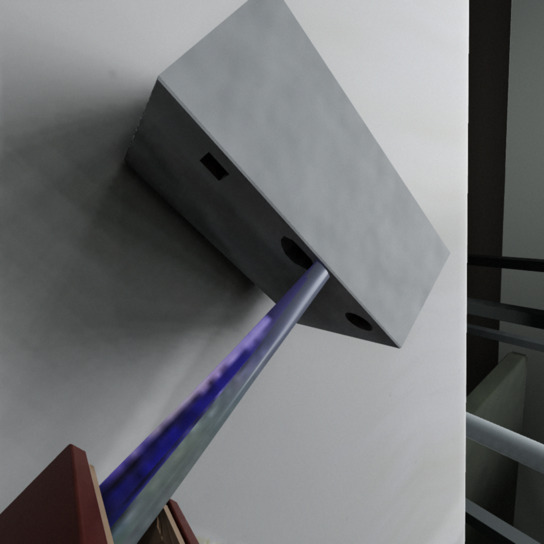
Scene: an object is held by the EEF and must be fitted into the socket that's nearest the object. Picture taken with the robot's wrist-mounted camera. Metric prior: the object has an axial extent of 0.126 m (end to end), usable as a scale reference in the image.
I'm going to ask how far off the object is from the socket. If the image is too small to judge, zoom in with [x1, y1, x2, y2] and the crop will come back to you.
[220, 190, 410, 380]
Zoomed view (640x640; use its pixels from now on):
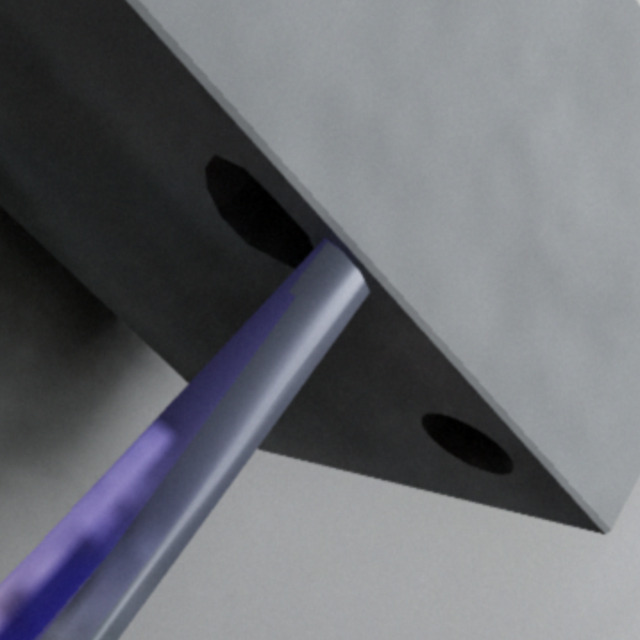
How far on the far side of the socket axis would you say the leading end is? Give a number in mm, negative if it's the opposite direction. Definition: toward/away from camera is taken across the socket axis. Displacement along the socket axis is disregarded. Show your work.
Leading end at (346, 268), socket at (256, 218)
Gap along the axis ≈ 1.2 mm
Pushed straight in, it lands at (354, 255)
Its miss has a component of 25.7 px toward the camera
Scale that way ≈ 5.71 px/mm
Offset = 25.7 / 5.71 = 4.5 mm
Final answer: -4.5
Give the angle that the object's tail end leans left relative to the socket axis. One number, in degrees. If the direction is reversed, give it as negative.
+6
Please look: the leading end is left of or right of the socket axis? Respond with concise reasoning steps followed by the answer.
Leading end at (346, 268), socket at (256, 218)
Gap along the axis ≈ 1.2 mm
Pushed straight in, it lands at (354, 255)
Its miss has a component of 102.0 px right
Scale that way ≈ 13.69 px/mm
Offset = 102.0 / 13.69 = 7.5 mm
Final answer: Right
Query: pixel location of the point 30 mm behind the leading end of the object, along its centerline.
(59, 604)
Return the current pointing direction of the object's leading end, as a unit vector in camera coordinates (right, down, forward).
[0.64, -0.70, 0.31]
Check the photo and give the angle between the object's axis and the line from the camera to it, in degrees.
66°
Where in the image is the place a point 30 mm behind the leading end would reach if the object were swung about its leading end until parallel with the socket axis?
(98, 636)
